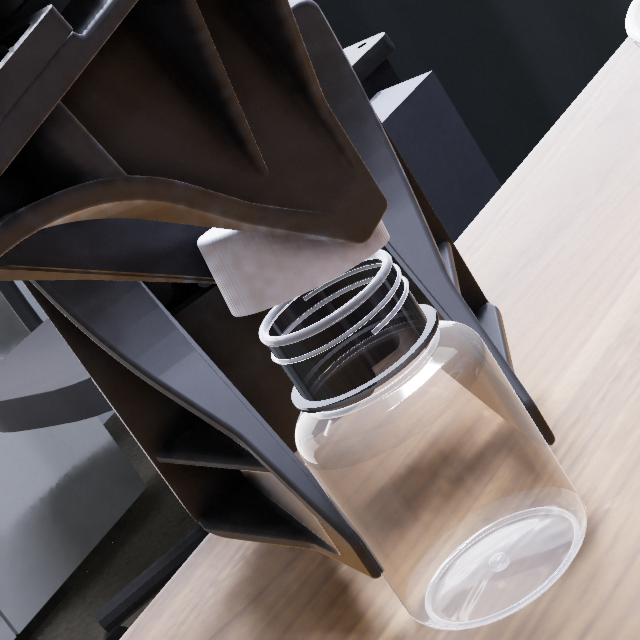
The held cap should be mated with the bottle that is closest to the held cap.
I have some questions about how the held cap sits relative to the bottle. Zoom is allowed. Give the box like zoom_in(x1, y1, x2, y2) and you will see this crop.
zoom_in(140, 140, 440, 440)
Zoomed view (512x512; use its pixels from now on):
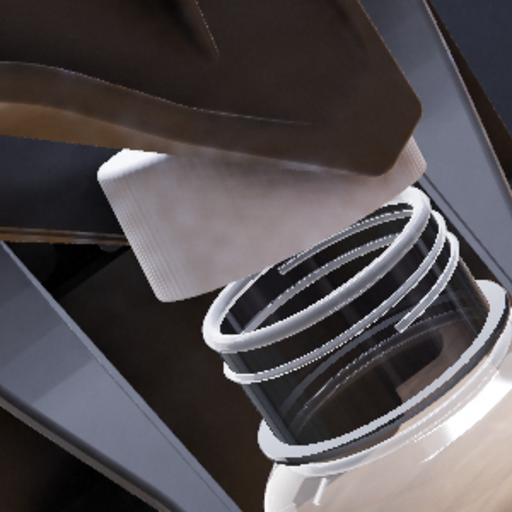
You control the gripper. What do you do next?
Tilt the held cap's top 6° left and 8° towards the camera, pivoting on its leading end. Move the held cap 0.7 mm towards the camera. Then push it straight on.
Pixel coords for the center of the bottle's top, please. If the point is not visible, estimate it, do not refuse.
(310, 260)
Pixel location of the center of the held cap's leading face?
(292, 235)
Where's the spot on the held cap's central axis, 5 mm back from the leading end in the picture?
(274, 199)
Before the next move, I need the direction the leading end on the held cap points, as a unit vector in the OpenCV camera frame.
[0.44, 0.88, 0.17]
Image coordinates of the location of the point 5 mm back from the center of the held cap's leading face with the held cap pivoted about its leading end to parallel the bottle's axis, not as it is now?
(271, 203)
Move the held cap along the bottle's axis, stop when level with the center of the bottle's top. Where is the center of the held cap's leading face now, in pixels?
(308, 260)
